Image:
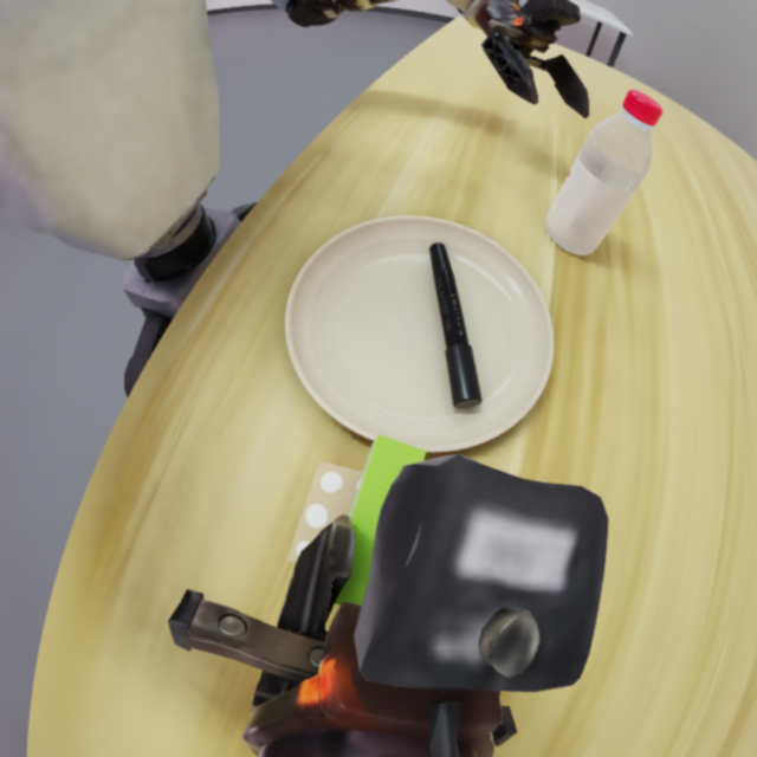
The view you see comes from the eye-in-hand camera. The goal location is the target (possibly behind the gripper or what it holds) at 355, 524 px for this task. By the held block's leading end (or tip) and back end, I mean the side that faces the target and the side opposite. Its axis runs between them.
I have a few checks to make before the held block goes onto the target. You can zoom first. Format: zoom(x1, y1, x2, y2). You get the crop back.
zoom(250, 350, 530, 630)
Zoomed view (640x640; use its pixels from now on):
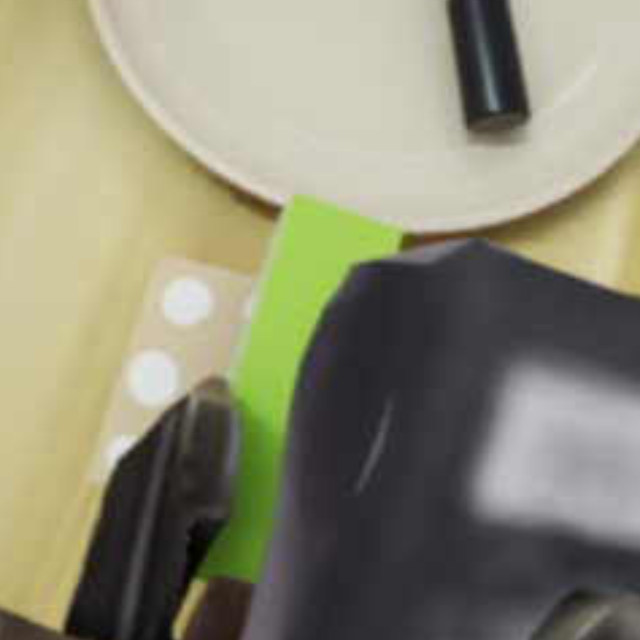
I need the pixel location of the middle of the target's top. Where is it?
(241, 399)
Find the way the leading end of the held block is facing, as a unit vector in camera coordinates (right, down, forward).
[-0.20, 0.44, 0.88]
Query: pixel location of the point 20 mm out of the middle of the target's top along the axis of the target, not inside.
(239, 398)
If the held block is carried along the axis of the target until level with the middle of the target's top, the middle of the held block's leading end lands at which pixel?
(279, 400)
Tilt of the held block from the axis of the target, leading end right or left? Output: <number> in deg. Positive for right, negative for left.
-9.2
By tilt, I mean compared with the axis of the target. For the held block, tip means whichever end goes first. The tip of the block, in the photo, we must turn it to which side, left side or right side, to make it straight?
right
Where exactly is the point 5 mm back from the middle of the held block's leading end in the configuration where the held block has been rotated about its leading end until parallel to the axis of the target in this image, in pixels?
(283, 400)
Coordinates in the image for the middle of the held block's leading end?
(282, 400)
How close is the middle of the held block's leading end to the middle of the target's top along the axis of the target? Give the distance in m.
Hard to tell from nearly end-on: roughly 0.0150 to 0.0350 m. A look from the side would settle it.
